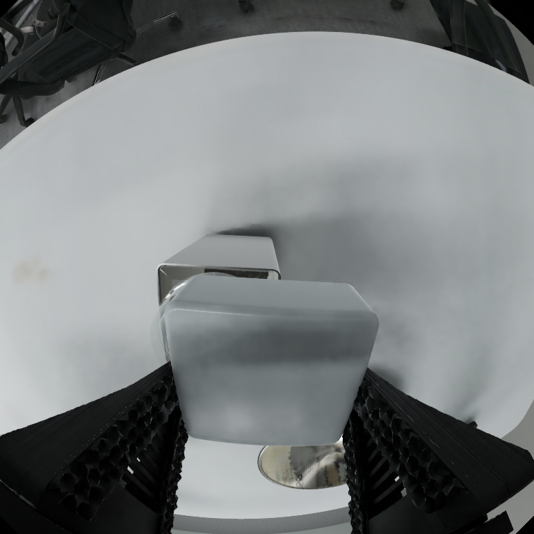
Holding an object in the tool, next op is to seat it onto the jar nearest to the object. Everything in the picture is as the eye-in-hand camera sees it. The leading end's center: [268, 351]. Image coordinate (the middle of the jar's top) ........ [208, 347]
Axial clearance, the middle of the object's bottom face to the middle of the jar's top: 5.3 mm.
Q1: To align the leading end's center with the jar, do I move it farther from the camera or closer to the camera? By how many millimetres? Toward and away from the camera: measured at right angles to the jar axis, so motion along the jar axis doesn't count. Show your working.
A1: Leading end at [268, 351], jar at [208, 347]
Gap along the axis ≈ 5.3 mm
Pushed straight on, it lands at [267, 344]
Its miss has a component of 13.1 px closer to the camera
Scale that way ≈ 2.02 px/mm
Offset = 13.1 / 2.02 = 6.5 mm
So: Farther, 6.5 mm

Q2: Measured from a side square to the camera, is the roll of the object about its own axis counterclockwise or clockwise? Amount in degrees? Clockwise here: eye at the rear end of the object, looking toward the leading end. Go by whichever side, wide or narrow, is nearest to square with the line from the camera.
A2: Clockwise, 3 degrees

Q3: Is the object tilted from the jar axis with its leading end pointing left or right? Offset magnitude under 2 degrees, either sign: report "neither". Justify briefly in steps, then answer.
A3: Leading end at [268, 351]
20 mm back along its center line: [267, 386]
If it were straight, that would be at [269, 385]
The difference has a component of 1.5 px left
At about 3.12 px/mm, that's 1.5 / 3.12 = 0.5 mm
Its rear end leans asin(0.5 / 20) = 1° that way, so its leading end points right
So: neither

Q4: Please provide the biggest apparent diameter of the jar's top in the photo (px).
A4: 124 px

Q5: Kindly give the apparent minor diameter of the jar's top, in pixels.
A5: 100 px

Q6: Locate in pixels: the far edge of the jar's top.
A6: [204, 391]

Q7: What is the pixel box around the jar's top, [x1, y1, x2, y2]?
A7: [150, 290, 270, 392]

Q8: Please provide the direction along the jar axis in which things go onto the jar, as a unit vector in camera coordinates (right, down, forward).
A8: [-0.02, -0.26, 0.97]

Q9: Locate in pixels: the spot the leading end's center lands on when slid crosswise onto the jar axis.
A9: [205, 354]

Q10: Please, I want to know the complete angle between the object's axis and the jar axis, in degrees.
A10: 2 degrees
